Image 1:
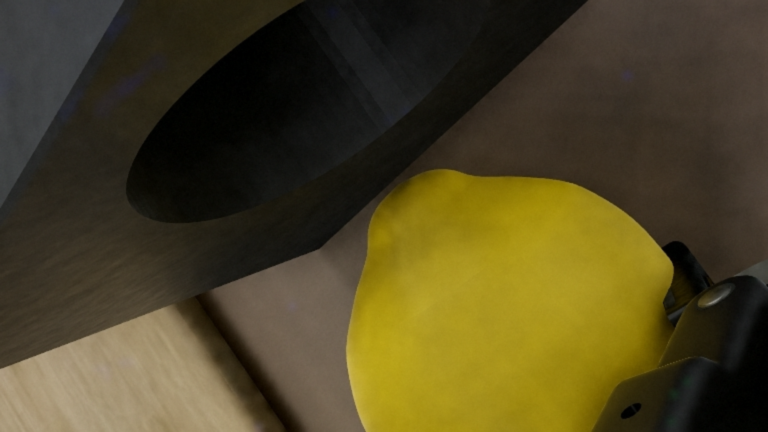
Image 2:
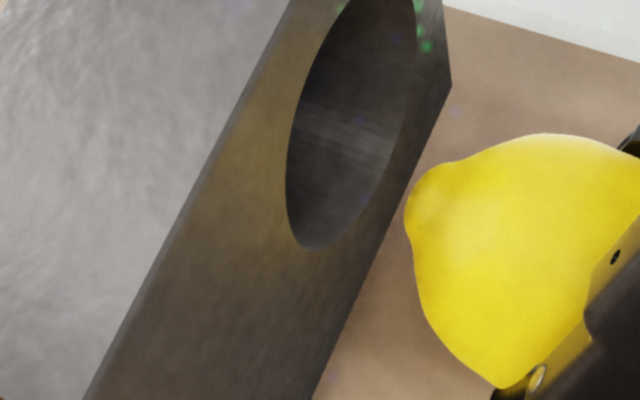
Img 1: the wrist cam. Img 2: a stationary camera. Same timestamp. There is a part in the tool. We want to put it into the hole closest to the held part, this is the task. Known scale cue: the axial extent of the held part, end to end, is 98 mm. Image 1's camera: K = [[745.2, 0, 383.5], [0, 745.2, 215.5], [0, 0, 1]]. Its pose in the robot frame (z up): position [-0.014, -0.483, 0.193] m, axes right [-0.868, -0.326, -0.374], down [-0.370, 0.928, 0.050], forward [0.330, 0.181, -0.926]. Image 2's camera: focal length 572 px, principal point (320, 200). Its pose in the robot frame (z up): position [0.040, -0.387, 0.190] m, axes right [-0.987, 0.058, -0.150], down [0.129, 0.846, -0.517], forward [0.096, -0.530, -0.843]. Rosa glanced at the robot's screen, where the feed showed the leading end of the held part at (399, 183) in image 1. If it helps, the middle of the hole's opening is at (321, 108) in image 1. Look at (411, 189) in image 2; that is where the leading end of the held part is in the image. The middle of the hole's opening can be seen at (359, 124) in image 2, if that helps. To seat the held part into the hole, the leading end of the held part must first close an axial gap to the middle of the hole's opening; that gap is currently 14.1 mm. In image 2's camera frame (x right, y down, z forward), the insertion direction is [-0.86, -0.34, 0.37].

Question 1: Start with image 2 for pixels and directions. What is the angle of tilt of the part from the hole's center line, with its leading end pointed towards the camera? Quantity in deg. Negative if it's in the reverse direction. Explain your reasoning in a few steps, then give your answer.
If it were straight, the part would be seen about 77° from end-on
It's seen about 86° from end-on
Its back end leans 86 - 77 = 9° further from the camera, so its leading end points nearer to the camera
Answer: +9
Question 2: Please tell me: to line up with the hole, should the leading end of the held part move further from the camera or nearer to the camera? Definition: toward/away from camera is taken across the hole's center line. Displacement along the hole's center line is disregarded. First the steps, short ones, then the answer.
Image 2: leading end at (411, 189), hole at (359, 124)
Image 1: leading end at (399, 183), hole at (321, 108)
Let g be the gap along the axis, d the offset away from image 2's camera, and s the offset downward in image 2
s ≈ 10.6 mm
In image 2 it looks 17.8 mm out along the axis: 0.94 g + 0.35 d - 0.01 s = 17.8
In image 1 it looks 3.7 mm across the axis (right is positive): 0.77 d - 0.63 s = 3.7
Solving: g = 14.0 mm, d = 13.5 mm
Answer: nearer
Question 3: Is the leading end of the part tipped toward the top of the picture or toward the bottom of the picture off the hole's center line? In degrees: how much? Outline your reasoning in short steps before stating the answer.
Leading end at (411, 189)
30 mm back along its center line: (519, 251)
If it were straight, that would be at (530, 232)
The difference has a component of 22.9 px toward the bottom of the picture
At about 4.21 px/mm, that's 22.9 / 4.21 = 5.4 mm
Its back end leans asin(5.4 / 30) = 10° that way, so its leading end points toward the top of the picture
Answer: up, 10°
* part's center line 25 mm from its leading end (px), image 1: (477, 296)
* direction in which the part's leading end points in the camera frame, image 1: [-0.57, -0.82, -0.06]
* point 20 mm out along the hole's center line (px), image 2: (438, 150)
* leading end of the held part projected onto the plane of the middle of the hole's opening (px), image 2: (361, 170)
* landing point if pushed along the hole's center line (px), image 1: (356, 122)
